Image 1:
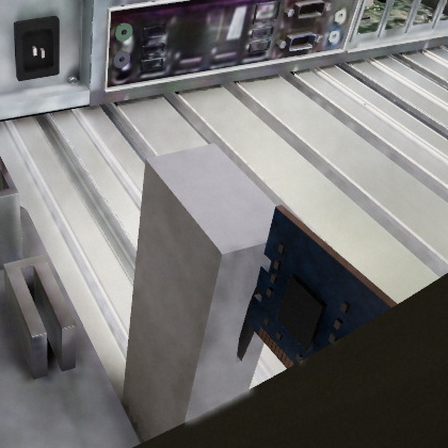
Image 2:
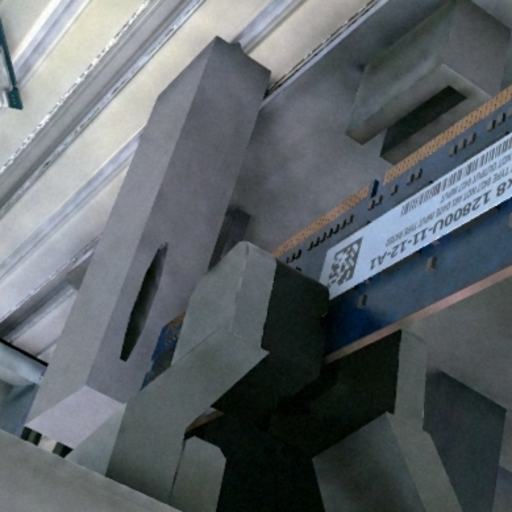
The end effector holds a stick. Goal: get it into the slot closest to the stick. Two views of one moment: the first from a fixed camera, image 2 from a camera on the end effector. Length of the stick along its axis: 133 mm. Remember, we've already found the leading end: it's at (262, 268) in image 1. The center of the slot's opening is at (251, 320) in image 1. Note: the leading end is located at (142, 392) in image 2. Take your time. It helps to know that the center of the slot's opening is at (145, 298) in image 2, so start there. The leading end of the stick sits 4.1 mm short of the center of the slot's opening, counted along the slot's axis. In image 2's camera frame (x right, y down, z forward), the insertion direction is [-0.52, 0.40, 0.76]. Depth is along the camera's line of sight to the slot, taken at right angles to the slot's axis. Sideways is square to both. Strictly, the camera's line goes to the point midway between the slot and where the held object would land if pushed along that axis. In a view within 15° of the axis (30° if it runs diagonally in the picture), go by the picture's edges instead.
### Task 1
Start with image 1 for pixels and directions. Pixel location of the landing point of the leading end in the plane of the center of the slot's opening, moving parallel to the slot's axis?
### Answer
(250, 254)
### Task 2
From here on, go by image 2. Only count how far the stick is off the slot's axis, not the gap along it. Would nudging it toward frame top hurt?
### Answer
No
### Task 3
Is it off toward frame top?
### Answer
No
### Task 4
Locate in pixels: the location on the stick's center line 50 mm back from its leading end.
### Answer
(262, 320)
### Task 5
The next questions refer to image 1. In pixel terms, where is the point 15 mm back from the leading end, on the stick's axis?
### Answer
(316, 322)
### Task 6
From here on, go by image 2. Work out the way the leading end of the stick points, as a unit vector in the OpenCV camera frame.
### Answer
[-0.47, 0.39, 0.79]
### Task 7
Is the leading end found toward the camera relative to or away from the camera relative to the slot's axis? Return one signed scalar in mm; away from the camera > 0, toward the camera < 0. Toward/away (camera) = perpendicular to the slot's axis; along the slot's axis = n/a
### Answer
-15.3
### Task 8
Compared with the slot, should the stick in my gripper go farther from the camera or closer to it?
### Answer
It should go farther from the camera.
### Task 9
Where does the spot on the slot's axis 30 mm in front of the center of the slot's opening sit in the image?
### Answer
(214, 248)
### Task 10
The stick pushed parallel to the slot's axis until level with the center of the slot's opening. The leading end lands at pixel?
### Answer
(133, 397)
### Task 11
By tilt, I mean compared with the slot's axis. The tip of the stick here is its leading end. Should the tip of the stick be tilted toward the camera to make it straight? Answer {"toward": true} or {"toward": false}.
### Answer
{"toward": true}
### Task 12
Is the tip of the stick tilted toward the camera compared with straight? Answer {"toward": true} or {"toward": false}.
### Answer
{"toward": false}
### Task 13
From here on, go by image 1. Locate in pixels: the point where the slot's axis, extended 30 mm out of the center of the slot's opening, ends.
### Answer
(341, 438)
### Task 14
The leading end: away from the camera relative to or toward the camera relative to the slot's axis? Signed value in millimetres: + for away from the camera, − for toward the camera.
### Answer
-20.5
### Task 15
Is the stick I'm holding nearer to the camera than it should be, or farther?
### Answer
It's nearer than it should be.
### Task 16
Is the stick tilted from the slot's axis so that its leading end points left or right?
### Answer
Left
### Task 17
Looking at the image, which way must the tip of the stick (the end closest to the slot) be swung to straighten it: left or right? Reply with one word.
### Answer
right
